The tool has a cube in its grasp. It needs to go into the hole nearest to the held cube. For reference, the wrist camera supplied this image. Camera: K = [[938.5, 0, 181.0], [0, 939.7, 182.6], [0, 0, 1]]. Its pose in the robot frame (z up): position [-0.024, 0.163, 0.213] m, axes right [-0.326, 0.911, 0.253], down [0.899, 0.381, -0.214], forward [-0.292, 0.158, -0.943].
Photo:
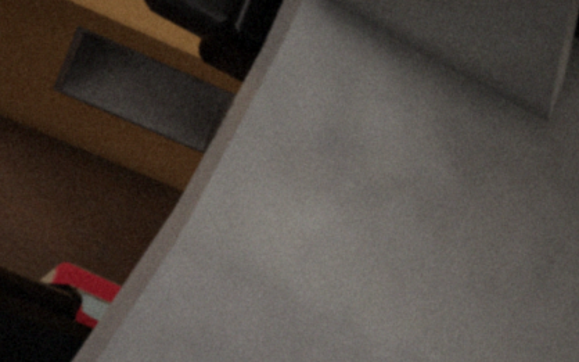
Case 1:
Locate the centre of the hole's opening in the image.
(149, 97)

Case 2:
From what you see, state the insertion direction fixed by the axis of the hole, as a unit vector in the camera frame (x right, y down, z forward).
[0.33, -0.90, 0.29]

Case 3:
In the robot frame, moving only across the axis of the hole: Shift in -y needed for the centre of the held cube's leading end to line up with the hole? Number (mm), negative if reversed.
9.0

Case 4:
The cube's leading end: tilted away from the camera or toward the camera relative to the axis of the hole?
Away

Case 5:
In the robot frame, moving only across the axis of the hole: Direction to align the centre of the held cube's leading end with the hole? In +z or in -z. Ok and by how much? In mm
18.0 mm +z

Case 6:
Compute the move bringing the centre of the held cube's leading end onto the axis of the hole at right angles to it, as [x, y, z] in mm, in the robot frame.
[0.0, -9.0, 18.0]

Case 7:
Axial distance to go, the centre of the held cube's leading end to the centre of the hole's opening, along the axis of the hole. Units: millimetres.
36.6 mm

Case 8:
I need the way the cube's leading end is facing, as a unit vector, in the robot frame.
[-0.99, 0.02, -0.13]

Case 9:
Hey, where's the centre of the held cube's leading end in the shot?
(108, 305)

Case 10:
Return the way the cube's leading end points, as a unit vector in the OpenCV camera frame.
[0.31, -0.86, 0.42]

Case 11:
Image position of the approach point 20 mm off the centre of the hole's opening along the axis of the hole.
(112, 193)

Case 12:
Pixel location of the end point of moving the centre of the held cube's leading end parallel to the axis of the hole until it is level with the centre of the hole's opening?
(170, 140)

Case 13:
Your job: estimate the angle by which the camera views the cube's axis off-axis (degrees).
74

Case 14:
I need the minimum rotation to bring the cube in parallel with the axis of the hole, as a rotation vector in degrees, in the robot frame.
[0, 8, 1]

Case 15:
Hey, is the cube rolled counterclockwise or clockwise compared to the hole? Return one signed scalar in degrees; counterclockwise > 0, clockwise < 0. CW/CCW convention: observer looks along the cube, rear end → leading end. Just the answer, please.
-5

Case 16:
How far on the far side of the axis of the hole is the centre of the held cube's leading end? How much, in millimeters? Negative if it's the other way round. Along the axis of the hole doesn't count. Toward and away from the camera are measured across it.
19.0

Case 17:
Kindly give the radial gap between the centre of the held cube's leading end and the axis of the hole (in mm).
20.2
